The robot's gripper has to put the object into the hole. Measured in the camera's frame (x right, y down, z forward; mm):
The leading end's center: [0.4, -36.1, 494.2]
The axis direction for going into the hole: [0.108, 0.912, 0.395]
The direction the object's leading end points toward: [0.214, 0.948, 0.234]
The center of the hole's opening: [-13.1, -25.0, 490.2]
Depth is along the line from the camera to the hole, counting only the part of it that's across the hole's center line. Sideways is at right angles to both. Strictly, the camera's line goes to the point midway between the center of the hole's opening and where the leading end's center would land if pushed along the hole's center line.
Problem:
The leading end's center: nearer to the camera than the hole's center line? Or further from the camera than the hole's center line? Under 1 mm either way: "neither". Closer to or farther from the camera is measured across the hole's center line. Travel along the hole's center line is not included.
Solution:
Further
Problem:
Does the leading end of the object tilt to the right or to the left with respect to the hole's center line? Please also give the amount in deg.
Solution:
6° right
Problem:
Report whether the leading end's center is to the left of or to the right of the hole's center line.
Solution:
Right
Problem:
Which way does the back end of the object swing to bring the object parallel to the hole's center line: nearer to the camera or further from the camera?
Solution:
Nearer
